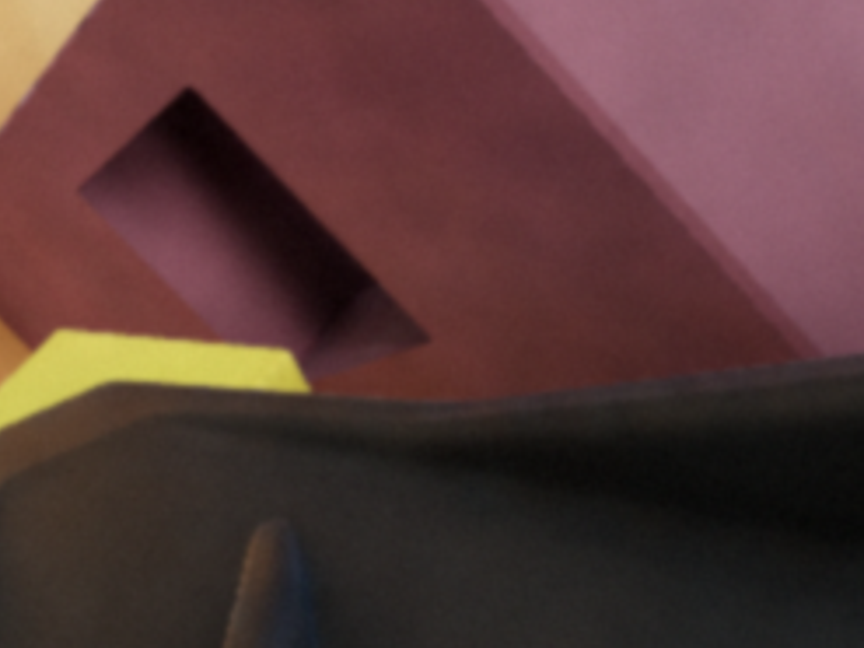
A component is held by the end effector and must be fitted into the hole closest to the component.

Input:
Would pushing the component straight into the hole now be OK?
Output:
No. Swing the component's back end 6 deg away from the camera, pivoting on its leading end. Turn it 24 deg counterclockwise, as seen from its back end. Shift the component 12 mm left and 8 mm away from the camera. Then slide it straight in.
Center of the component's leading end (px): [236, 462]
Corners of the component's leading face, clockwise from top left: [57, 326], [291, 346], [429, 609], [195, 548]
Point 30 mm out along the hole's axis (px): [45, 476]
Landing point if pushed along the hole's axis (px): [357, 310]
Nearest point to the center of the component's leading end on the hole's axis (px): [115, 397]
